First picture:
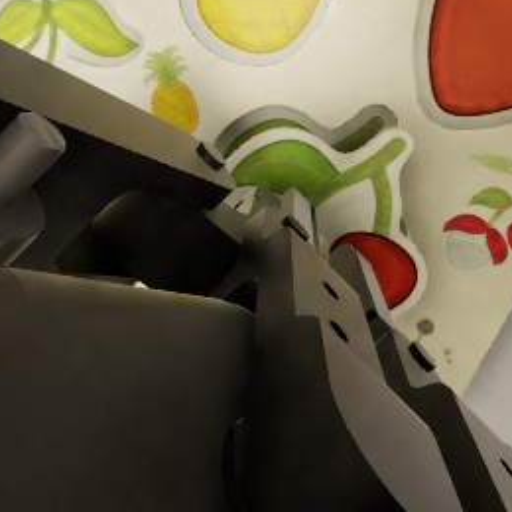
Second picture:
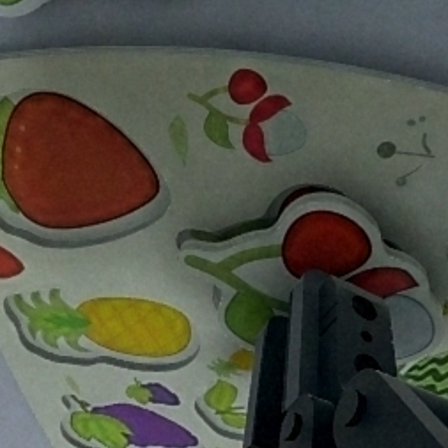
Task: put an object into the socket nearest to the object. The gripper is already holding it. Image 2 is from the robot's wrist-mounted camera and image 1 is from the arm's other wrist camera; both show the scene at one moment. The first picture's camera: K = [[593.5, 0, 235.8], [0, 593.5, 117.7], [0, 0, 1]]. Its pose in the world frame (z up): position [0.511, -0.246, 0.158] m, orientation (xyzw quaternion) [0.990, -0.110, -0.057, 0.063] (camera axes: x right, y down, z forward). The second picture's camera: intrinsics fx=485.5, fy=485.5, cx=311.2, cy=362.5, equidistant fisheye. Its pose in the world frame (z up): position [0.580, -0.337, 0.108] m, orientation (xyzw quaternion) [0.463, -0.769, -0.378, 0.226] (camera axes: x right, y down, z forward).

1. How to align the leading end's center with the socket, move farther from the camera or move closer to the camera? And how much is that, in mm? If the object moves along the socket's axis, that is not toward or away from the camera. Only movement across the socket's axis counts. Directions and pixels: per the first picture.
3 mm closer
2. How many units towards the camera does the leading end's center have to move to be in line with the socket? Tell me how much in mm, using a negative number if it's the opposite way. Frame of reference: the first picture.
3
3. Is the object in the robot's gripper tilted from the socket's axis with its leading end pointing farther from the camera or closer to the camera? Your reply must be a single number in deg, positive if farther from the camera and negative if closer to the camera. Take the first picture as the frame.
0
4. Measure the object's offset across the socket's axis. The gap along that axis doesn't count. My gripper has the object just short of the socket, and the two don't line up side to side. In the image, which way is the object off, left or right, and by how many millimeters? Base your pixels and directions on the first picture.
Right, 3 mm
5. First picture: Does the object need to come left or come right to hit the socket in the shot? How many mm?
Left, 3 mm
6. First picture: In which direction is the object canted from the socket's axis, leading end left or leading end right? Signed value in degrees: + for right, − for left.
1
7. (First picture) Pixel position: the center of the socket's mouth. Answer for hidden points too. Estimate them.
(278, 218)
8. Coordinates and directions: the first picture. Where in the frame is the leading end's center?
(288, 241)
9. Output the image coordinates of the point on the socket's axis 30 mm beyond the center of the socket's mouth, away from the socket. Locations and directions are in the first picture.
(274, 261)
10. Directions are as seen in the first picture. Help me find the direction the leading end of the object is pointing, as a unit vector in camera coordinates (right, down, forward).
[0.12, -0.14, 0.98]
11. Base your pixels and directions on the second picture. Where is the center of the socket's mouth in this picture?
(311, 286)
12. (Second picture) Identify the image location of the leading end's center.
(320, 298)
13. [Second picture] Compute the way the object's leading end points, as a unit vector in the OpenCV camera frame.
[-0.01, -0.80, 0.60]
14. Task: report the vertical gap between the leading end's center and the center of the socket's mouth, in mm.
9
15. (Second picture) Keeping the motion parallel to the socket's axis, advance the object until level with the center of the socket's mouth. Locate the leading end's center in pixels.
(320, 277)
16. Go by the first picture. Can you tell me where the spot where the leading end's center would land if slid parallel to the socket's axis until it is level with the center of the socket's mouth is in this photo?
(288, 230)
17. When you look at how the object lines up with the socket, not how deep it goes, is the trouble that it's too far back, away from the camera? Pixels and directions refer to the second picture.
No
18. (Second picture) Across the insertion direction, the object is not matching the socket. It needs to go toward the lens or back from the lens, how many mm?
Back from the lens, 3 mm.
